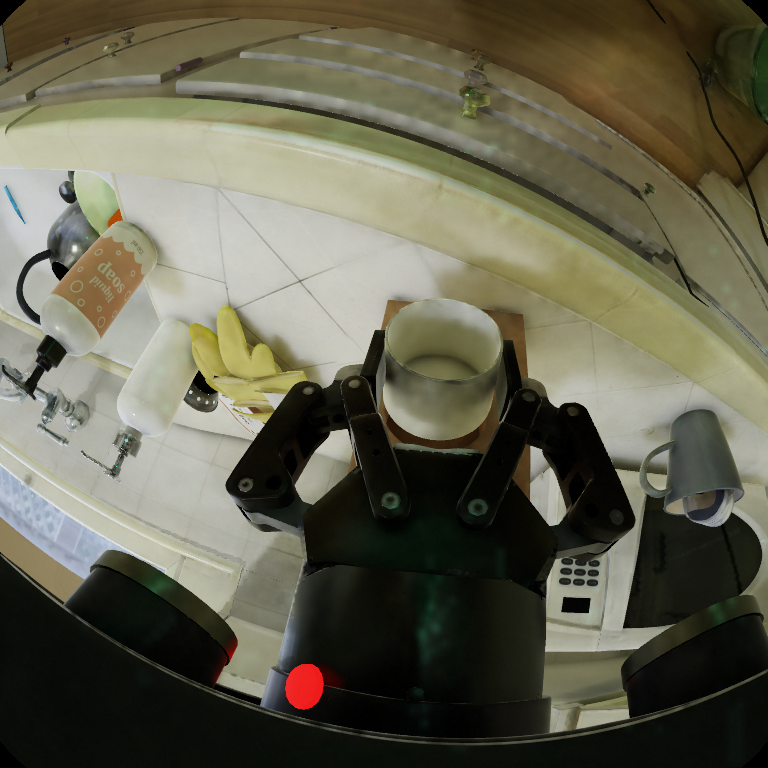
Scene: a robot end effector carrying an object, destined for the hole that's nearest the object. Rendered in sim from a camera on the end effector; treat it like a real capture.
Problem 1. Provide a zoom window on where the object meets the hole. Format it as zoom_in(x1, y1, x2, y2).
zoom_in(300, 280, 520, 500)
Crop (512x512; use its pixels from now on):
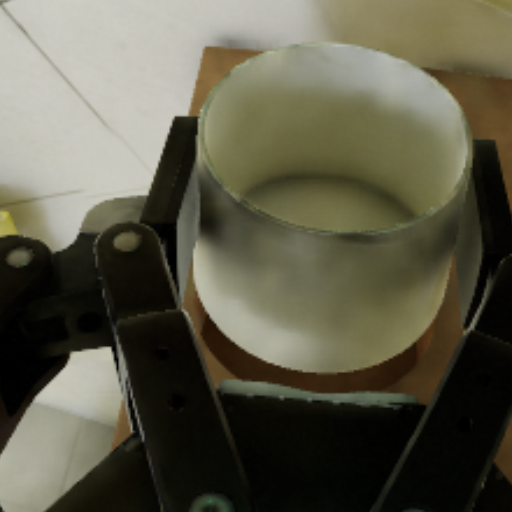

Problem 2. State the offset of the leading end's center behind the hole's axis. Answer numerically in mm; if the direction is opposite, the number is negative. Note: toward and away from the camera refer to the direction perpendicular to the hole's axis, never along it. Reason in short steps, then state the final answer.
Leading end at [319, 269], hole at [315, 298]
Gap along the axis ≈ 25.4 mm
Pushed straight in, it lands at [313, 317]
Its miss has a component of 18.2 px toward the viewer
Scale that way ≈ 3.23 px/mm
Offset = 18.2 / 3.23 = 5.6 mm
Final answer: -5.6

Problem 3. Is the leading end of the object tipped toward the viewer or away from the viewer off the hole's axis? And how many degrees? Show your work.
If it were straight, the object would be seen about 31° from end-on
It's seen about 30° from end-on
Its tail end leans 31 - 30 = 1° toward the viewer, so its leading end points away from the viewer
Final answer: 1 degree away
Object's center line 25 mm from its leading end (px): [325, 213]
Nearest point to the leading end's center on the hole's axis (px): [321, 249]
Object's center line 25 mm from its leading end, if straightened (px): [326, 211]
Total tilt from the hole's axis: 1 degree
